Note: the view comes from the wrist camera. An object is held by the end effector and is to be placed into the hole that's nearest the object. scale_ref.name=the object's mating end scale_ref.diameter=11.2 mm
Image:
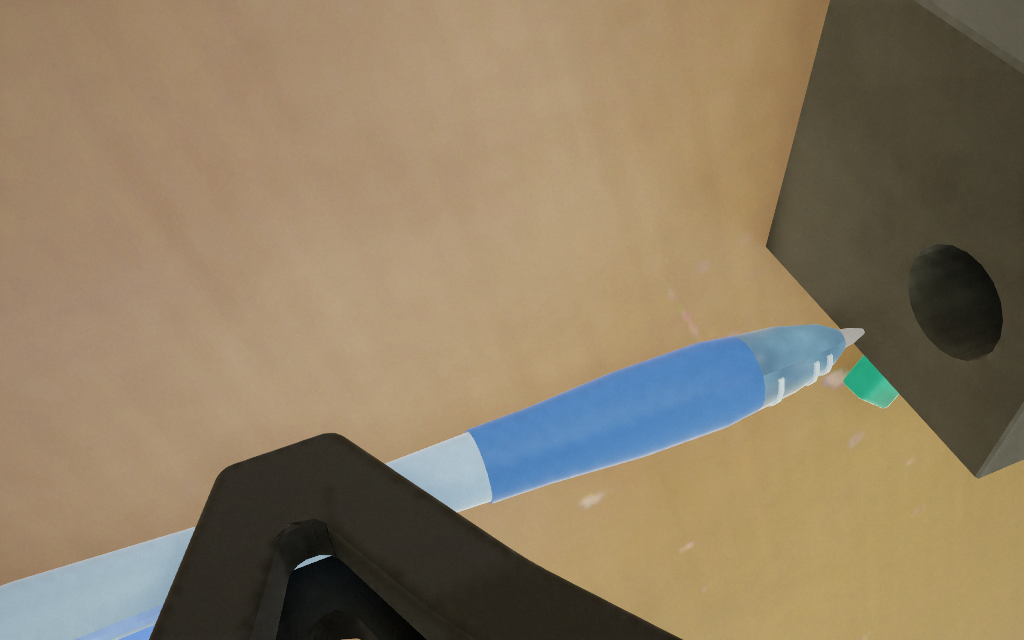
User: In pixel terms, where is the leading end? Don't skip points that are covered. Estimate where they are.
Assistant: (862,331)
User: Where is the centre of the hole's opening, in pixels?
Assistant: (952,302)
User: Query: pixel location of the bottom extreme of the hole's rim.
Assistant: (977,360)
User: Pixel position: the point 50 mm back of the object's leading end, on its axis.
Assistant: (524,450)
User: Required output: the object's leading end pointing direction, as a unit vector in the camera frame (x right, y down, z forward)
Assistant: [0.92, -0.29, 0.25]
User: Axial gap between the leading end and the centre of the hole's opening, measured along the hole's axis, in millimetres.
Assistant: 8.5 mm
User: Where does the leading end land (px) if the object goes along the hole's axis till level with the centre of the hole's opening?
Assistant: (913,313)
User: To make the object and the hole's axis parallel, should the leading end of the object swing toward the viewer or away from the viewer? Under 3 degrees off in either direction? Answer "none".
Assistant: none
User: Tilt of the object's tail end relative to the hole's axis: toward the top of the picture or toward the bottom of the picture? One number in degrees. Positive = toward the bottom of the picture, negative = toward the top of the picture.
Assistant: 0
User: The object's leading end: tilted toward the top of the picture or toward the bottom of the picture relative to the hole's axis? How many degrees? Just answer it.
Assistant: 0 degrees
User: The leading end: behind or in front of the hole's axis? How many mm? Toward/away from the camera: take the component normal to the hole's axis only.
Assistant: Behind, 8.0 mm
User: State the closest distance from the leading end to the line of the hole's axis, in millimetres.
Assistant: 8.0 mm
